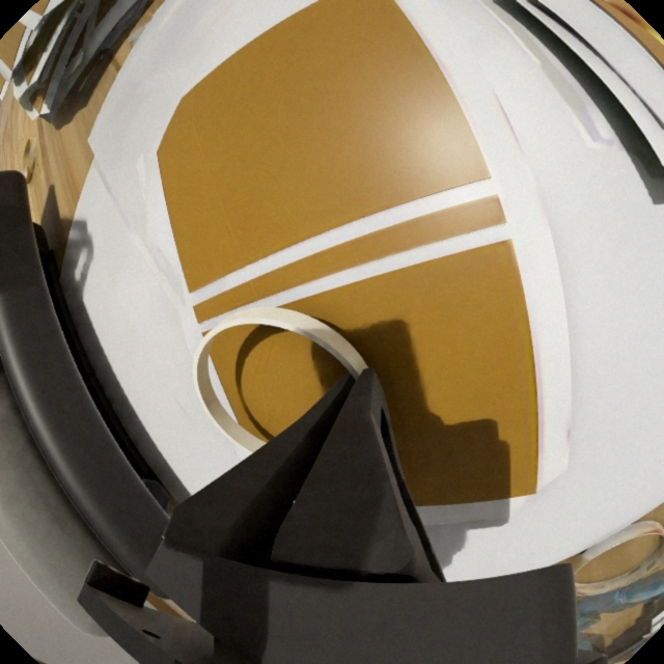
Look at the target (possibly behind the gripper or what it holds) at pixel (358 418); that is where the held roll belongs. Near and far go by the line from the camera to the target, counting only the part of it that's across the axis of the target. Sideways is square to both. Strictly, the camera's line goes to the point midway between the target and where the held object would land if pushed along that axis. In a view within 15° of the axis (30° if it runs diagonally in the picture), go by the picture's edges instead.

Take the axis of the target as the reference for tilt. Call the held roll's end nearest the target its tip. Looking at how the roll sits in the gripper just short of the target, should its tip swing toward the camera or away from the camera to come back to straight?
Its tip should swing 3° away from the camera.

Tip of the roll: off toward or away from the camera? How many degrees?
Toward, 3°

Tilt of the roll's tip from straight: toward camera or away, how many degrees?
Toward, 3°

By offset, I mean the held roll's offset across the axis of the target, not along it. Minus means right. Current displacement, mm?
31.9 mm

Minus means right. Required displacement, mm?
-31.9 mm

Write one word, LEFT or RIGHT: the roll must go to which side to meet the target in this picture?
RIGHT

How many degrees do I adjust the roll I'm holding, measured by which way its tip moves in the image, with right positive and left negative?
13°

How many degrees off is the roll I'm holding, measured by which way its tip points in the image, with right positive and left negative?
-13°
